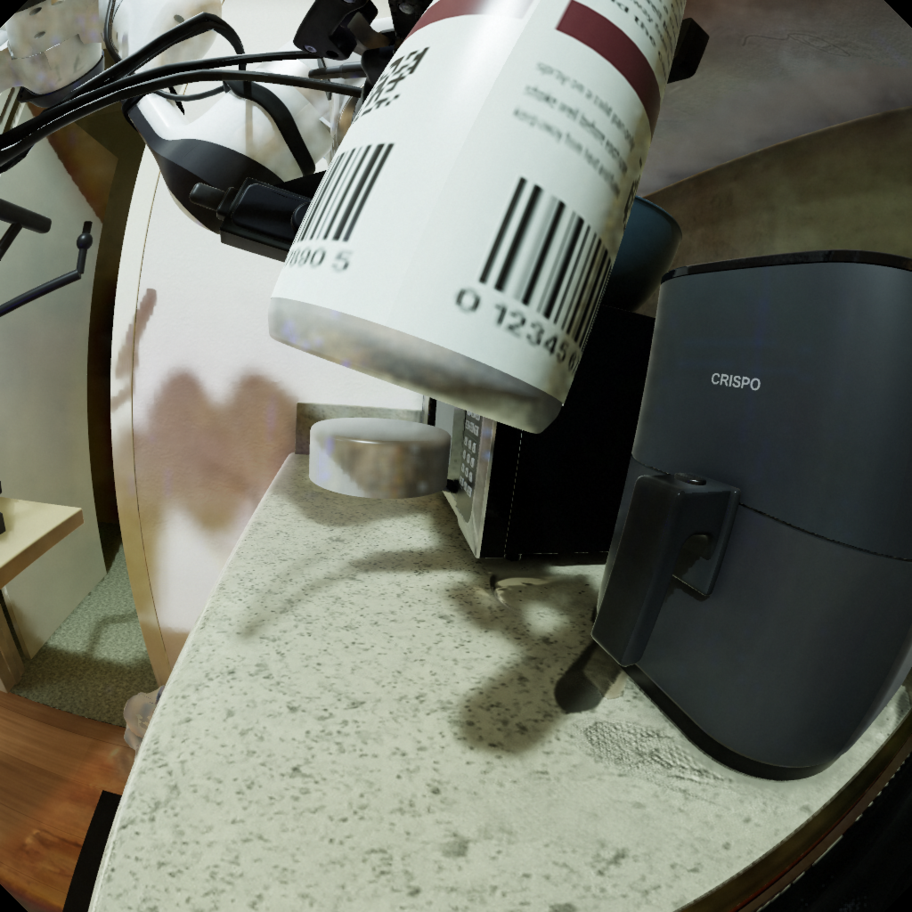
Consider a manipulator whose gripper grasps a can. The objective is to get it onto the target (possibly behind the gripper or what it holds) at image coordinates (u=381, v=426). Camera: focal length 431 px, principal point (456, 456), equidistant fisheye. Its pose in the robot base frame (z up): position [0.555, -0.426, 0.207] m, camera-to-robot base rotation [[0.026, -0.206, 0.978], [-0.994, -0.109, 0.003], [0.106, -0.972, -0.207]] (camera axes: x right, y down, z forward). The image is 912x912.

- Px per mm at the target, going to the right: 5.4
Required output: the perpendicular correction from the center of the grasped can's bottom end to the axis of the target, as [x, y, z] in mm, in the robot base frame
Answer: [2.8, 4.1, 0.0]
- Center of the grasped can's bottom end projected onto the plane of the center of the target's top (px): (400, 431)
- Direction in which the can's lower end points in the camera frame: [-0.35, 0.93, 0.14]
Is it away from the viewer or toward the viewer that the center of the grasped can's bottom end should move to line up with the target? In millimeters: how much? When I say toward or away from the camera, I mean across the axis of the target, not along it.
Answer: Away, 3.5 mm
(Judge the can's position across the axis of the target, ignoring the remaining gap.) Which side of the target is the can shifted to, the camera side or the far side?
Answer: The camera side, 3.5 mm.
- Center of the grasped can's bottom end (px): (405, 383)
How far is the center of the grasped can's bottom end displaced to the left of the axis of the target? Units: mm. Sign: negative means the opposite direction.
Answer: -3.6
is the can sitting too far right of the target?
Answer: yes
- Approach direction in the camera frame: [-0.11, 0.97, 0.21]
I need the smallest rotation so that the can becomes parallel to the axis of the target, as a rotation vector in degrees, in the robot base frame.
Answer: [-14, -4, 0]
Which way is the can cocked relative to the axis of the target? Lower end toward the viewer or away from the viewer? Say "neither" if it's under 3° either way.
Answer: neither
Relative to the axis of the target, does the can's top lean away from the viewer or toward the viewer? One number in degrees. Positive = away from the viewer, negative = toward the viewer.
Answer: 1
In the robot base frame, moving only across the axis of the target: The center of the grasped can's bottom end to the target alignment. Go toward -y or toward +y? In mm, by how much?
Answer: +y, 4.1 mm
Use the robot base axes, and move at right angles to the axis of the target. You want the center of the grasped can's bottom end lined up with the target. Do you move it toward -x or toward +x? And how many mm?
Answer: +x, 2.8 mm
